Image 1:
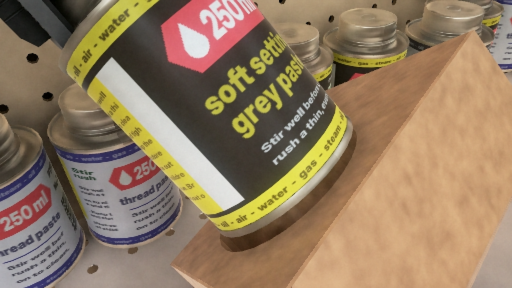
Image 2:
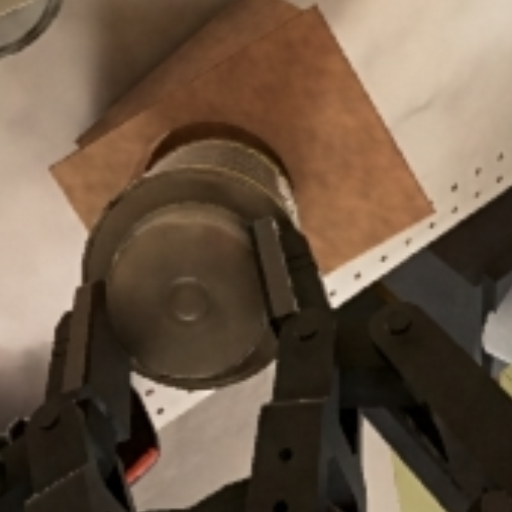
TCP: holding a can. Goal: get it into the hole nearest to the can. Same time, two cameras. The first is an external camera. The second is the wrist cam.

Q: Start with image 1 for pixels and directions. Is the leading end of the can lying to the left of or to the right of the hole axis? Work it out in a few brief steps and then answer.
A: Leading end at [282, 172], hole at [284, 183]
Gap along the axis ≈ 5.3 mm
Pushed straight in, it lands at [291, 182]
Its miss has a component of 5.6 px to the right
Scale that way ≈ 2.52 px/mm
Offset = 5.6 / 2.52 = 2.2 mm
=> Right

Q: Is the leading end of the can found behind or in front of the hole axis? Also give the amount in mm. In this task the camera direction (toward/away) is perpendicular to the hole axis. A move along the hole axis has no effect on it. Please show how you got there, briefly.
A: Image 1: leading end at [282, 172], hole at [284, 183]
Image 2: leading end at [216, 220], hole at [210, 207]
Let g be the gap along the axis, d the offset away from image 1's camera, and s the offset to the right in image 1
s ≈ 2.2 mm
In image 1 it looks 3.4 mm out along the axis: 0.94 g + 0.34 d = 3.4
In image 2 it looks 3.8 mm out along the axis: 0.22 g - 0.82 d - 0.53 s = 3.8
Solving: g = 5.3 mm, d = -4.6 mm
=> 4.6 mm in front

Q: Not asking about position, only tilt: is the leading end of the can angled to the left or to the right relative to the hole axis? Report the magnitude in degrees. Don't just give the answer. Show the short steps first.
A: Leading end at [282, 172]
50 mm back along its center line: [194, 73]
If it were straight, that would be at [193, 74]
The difference has a component of 1.4 px to the right
At about 2.77 px/mm, that's 1.4 / 2.77 = 0.5 mm
Its tail end leans asin(0.5 / 50) = 1° that way, so its leading end points to the left
=> 1° left
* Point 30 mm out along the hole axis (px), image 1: [234, 128]
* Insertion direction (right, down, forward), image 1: [0.65, 0.72, 0.22]
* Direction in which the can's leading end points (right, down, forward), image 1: [0.65, 0.73, 0.21]
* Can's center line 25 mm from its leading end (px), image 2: [210, 235]
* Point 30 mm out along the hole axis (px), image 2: [202, 224]
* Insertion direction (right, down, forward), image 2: [0.04, -0.13, 0.99]
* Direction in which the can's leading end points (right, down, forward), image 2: [0.04, -0.13, 0.99]
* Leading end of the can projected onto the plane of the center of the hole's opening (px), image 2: [217, 217]
